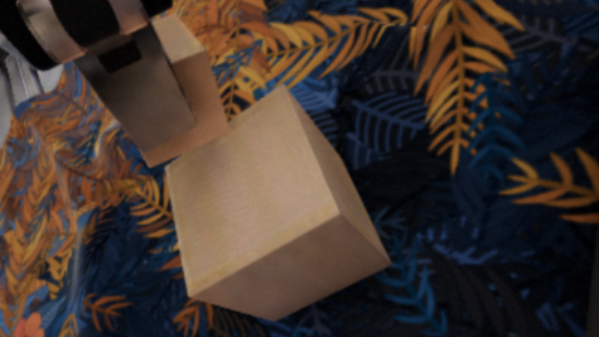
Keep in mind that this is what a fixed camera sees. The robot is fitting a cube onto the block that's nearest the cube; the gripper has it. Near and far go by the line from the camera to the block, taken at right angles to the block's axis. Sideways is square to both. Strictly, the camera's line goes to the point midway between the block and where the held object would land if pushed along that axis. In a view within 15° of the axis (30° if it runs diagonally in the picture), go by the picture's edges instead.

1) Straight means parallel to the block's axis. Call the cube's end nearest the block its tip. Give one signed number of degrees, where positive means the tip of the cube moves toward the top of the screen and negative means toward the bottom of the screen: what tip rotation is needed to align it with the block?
25

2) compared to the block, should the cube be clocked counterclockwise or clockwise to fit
clockwise

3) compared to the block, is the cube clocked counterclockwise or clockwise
counterclockwise

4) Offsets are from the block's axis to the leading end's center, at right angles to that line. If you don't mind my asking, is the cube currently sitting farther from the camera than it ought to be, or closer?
farther

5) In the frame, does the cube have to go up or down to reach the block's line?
It has to go down in the frame.

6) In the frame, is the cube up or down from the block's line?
It's up from the line in the frame.

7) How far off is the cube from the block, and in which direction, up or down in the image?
3.9 mm up

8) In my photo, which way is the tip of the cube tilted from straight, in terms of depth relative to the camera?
Away from the camera

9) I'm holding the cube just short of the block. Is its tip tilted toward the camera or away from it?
Away from the camera.

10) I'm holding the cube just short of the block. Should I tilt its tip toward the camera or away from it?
Toward the camera.
